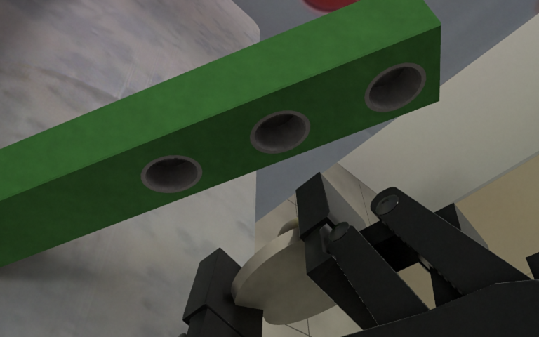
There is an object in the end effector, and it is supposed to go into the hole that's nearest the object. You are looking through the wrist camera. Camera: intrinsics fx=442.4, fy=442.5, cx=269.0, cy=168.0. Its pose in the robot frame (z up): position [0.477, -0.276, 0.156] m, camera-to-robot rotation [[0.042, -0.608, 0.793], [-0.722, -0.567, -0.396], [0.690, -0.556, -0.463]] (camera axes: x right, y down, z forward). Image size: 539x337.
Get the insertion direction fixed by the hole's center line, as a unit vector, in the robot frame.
[0.93, 0.36, 0.00]
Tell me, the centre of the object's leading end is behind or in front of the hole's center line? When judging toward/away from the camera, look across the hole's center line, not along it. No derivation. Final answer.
behind
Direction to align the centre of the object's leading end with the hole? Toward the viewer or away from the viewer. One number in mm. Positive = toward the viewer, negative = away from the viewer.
8
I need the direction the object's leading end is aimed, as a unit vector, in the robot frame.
[0.89, 0.43, -0.12]
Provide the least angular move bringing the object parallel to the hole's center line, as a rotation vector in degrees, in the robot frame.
[2, -6, -5]
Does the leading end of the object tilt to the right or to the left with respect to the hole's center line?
left
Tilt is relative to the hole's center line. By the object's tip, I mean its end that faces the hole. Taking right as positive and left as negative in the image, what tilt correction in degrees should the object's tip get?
8°
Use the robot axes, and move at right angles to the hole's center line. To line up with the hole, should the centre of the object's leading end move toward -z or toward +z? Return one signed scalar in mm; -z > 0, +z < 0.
-7
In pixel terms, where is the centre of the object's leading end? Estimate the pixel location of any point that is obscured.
(294, 224)
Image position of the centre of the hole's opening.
(280, 133)
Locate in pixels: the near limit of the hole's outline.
(275, 115)
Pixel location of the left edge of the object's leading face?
(276, 233)
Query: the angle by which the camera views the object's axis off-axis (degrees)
62 deg
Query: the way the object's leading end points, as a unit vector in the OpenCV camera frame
[-0.36, -0.72, 0.59]
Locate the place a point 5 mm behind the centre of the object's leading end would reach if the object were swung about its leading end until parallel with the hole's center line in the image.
(299, 241)
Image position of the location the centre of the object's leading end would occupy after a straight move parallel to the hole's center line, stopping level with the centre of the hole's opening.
(273, 152)
